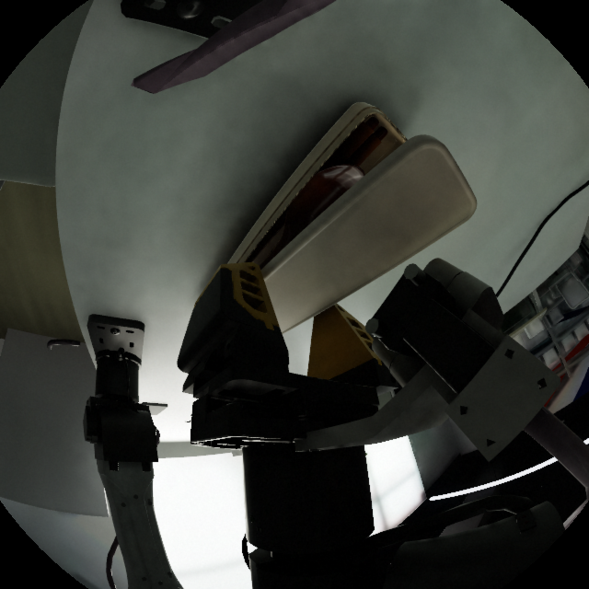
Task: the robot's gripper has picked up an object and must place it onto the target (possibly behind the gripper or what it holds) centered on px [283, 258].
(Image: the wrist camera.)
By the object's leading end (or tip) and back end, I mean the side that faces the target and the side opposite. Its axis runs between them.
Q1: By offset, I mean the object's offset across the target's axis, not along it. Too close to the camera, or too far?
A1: Too close.
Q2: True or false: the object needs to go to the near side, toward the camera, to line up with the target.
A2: False
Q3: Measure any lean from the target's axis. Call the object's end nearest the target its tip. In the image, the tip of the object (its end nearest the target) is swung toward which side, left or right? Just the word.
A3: right
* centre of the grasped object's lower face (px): (292, 289)
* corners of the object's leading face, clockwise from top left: (194, 337), (427, 123), (476, 203), (243, 350)
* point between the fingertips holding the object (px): (289, 286)
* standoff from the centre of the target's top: 29.7 mm
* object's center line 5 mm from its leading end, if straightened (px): (294, 295)
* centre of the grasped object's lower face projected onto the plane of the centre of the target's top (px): (283, 256)
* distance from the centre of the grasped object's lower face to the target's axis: 2.2 mm
